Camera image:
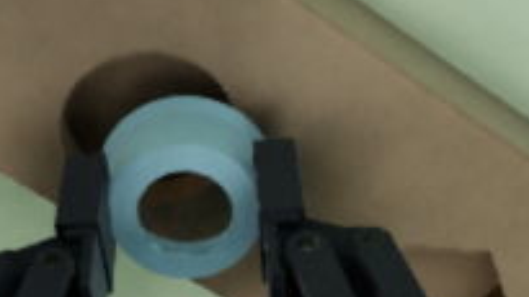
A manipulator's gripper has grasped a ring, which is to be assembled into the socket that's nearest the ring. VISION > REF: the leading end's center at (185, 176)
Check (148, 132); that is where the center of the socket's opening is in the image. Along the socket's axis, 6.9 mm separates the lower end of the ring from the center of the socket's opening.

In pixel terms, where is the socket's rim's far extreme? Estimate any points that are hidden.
(146, 206)

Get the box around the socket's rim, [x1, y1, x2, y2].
[59, 51, 236, 206]

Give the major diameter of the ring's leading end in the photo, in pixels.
175

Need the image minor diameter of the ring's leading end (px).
156

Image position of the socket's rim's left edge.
(59, 130)

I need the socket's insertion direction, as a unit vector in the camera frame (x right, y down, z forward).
[0.04, -0.52, 0.85]

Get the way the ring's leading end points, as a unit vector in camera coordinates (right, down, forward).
[0.06, -0.44, 0.90]

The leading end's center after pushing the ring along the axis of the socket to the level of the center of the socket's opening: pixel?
(185, 159)

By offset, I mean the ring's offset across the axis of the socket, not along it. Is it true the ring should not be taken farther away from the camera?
Yes

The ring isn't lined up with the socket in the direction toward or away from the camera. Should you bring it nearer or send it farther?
Nearer

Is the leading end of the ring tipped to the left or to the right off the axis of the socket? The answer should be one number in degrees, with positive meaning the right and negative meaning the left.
1.2

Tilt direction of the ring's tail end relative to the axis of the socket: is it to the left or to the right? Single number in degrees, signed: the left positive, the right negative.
1.2

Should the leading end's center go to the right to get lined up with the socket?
no

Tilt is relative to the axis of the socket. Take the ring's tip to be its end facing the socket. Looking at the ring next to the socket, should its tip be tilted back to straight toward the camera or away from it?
Its tip should be tilted back toward the camera.

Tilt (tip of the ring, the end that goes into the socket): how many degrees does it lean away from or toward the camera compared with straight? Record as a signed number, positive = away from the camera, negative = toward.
5.2°
